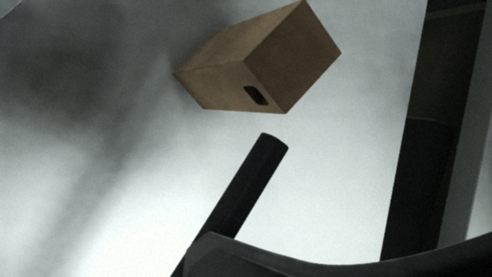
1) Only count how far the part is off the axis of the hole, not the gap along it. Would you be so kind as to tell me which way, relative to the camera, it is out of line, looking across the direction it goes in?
Toward the camera

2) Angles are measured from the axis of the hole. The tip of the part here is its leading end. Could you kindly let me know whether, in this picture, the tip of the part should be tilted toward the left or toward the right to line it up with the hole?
The tip should be tilted toward the right.

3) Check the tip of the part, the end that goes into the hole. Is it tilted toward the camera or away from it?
Toward the camera

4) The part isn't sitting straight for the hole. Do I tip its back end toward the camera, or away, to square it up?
Toward

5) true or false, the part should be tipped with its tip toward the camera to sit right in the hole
false

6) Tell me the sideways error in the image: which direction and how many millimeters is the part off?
Right, 17 mm

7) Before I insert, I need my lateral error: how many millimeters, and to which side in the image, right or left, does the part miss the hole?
17 mm, right
